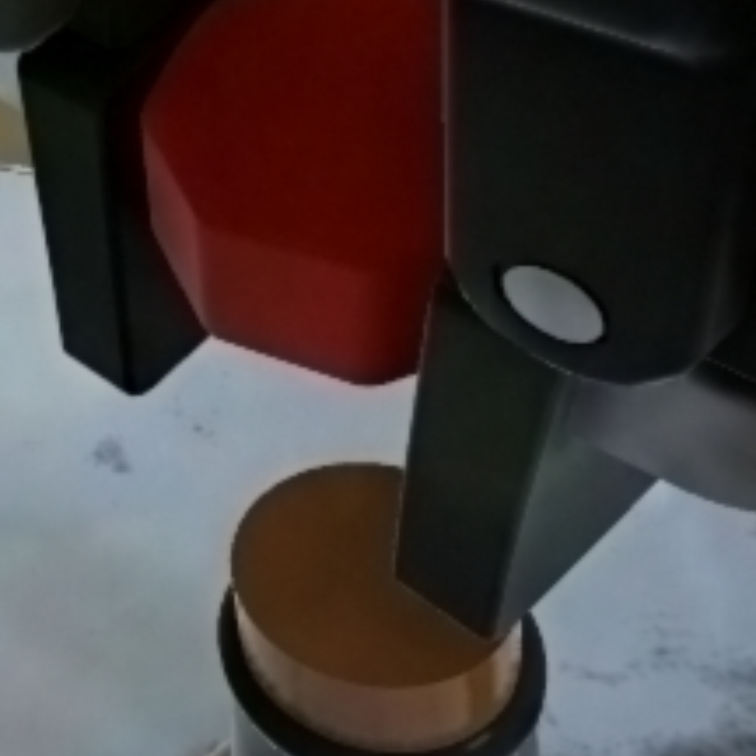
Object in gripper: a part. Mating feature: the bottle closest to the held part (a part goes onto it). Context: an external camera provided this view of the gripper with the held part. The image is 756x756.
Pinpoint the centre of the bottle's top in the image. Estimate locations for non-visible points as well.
(370, 569)
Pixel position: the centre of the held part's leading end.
(357, 221)
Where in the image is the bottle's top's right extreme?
(525, 578)
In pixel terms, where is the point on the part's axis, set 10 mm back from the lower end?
(356, 130)
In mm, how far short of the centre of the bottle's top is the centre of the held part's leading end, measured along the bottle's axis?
37 mm
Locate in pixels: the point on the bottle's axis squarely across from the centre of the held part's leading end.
(356, 271)
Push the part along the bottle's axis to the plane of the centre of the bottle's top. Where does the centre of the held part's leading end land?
(370, 522)
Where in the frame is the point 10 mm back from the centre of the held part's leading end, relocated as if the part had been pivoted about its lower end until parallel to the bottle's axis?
(352, 113)
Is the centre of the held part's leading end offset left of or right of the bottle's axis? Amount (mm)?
0 mm
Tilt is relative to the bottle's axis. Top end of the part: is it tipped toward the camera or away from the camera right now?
toward
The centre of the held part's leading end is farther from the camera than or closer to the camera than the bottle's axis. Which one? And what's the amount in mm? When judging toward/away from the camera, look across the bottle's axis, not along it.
Farther, 4 mm
